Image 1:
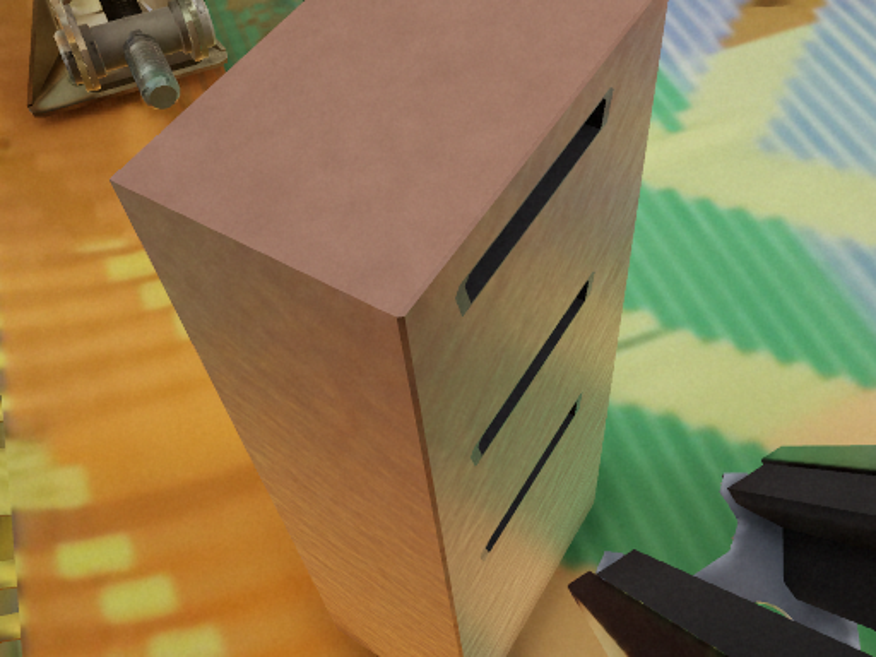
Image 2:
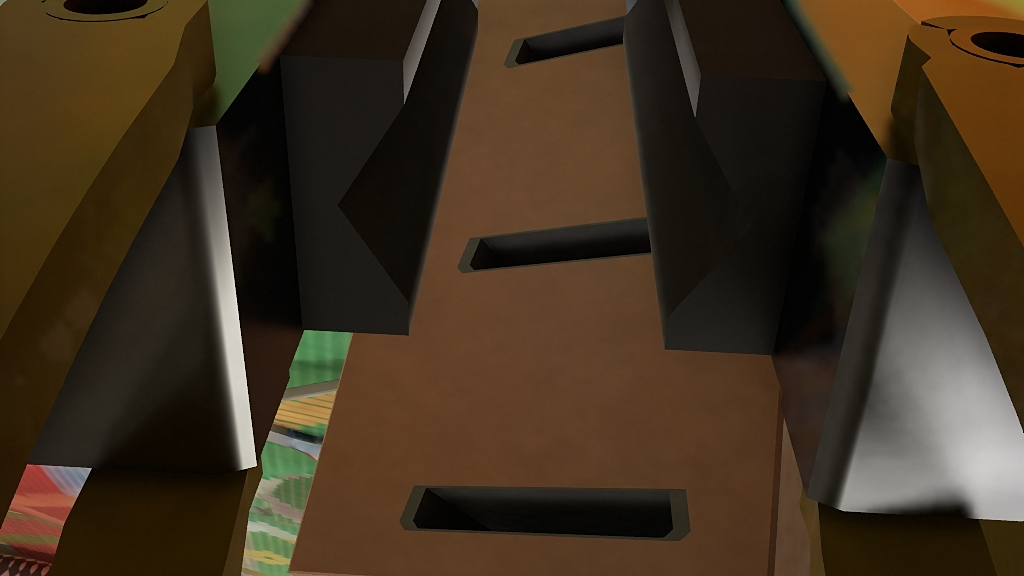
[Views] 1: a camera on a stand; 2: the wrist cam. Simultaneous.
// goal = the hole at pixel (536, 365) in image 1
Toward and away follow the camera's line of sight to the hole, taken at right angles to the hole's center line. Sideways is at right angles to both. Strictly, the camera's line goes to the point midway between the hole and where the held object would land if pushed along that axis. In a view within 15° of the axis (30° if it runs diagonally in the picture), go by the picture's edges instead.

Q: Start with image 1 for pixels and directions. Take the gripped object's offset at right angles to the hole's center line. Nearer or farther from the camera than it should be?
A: farther

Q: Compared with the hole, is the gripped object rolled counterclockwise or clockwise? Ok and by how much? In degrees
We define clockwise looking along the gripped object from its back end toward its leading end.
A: 10° counterclockwise

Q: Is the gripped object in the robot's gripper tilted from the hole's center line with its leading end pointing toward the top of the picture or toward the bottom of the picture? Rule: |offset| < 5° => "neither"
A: Up

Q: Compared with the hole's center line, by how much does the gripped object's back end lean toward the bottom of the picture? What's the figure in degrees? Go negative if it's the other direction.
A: 29

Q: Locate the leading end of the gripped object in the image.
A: [664, 512]

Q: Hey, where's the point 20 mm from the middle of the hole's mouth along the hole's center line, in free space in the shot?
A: [649, 418]

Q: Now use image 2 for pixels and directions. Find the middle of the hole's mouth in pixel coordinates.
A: [581, 242]

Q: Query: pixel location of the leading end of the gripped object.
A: [551, 21]

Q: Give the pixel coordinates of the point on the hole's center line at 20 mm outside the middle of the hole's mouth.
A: [518, 164]

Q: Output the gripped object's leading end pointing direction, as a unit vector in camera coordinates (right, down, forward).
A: [-0.01, 0.64, 0.76]

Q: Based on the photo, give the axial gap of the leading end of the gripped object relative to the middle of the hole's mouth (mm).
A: 27

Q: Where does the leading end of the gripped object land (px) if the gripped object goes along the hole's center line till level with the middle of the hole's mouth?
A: [630, 143]

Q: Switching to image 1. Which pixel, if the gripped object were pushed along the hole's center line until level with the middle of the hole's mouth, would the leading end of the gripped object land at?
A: [520, 439]
